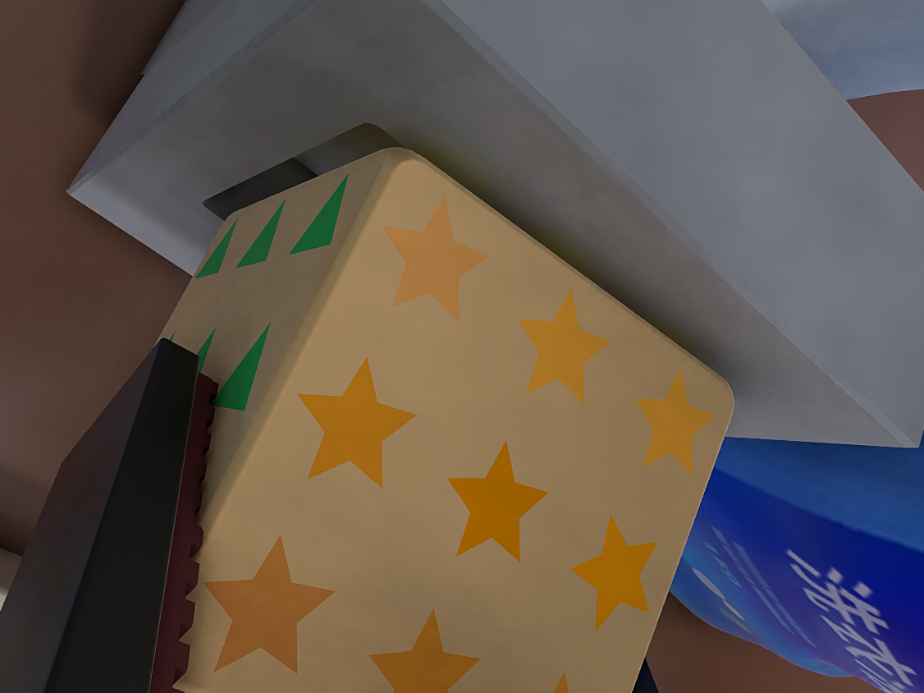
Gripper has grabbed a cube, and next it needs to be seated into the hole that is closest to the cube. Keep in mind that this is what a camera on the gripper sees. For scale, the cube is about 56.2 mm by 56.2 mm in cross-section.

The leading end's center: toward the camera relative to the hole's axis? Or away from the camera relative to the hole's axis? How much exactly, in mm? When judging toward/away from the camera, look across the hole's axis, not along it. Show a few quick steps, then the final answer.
Leading end at x=461, y=290, hole at x=419, y=281
Gap along the axis ≈ 2.3 mm
Pushed straight in, it lands at x=468, y=276
Its miss has a component of 26.4 px toward the camera
Scale that way ≈ 2.57 px/mm
Offset = 26.4 / 2.57 = 10.3 mm
Answer: Toward, 10.3 mm

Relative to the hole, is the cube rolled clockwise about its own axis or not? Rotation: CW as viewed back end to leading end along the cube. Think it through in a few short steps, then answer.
Across its leading end, its midline runs from x=296, y=179 to x=599, y=383
Matched to the hole, that would run from x=299, y=178 to x=595, y=383
So it's rolled about 2° counterclockwise
Answer: No

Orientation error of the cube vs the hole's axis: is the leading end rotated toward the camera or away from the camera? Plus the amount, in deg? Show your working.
If it were straight, the cube would be seen about 68° from end-on
It's seen about 72° from end-on
Its back end leans 72 - 68 = 4° away from the camera, so its leading end points toward the camera
Answer: Toward, 4 deg

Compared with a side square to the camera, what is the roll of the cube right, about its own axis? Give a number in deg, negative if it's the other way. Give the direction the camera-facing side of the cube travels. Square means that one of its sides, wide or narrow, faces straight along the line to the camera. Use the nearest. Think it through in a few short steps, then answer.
Across its leading end, its midline runs from x=296, y=179 to x=599, y=383
Square to the camera, that would run from x=280, y=206 to x=645, y=375
So it's rolled about 27° right
Answer: 27
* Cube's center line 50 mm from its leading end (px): x=300, y=634
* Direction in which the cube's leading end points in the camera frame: [0.42, -0.87, 0.26]
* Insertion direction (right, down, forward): [0.42, -0.85, 0.32]
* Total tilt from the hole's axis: 4 deg
